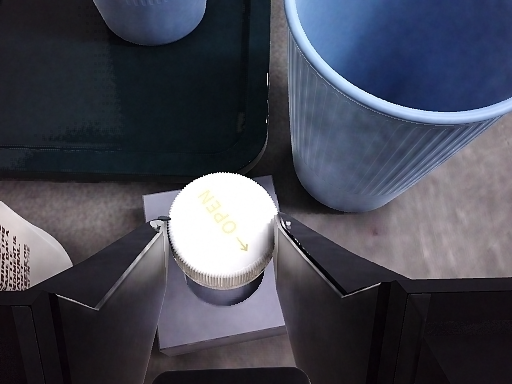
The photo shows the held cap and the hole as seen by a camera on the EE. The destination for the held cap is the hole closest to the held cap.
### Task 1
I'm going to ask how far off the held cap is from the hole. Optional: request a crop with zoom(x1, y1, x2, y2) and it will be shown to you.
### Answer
zoom(120, 134, 370, 384)
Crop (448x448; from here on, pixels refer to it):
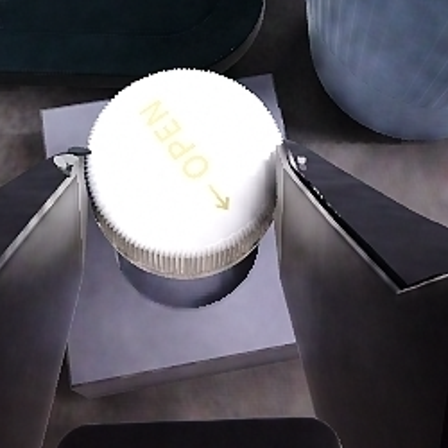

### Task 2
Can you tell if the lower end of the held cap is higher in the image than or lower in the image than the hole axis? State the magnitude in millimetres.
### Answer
4.2 mm lower

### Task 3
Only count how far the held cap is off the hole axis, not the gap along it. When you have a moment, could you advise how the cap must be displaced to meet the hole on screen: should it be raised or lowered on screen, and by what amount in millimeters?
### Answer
Raised, 4.2 mm

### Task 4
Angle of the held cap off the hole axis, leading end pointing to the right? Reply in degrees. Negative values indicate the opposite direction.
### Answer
-1

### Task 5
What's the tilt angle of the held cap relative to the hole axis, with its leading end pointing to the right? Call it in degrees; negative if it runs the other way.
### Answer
-1

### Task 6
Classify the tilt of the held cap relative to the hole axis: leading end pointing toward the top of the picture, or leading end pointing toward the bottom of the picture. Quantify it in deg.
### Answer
0 deg

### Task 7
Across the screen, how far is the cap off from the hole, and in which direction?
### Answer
1.4 mm to the right

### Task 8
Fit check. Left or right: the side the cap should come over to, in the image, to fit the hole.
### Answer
Left

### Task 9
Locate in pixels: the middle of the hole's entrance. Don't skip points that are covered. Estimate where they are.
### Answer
(186, 234)

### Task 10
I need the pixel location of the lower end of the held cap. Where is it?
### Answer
(186, 187)

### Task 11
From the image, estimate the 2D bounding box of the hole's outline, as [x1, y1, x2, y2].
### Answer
[113, 164, 259, 308]

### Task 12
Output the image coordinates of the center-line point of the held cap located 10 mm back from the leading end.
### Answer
(185, 168)

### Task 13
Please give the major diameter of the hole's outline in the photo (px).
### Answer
147

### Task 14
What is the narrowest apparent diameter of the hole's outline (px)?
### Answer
142

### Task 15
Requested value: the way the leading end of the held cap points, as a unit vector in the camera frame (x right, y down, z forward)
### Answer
[-0.05, 0.38, 0.92]

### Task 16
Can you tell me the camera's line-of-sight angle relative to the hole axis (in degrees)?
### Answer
14

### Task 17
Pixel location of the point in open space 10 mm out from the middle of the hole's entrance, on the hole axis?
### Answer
(185, 222)

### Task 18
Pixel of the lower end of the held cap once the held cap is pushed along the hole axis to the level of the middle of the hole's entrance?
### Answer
(192, 253)

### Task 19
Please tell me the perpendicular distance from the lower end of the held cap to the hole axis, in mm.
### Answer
4.4
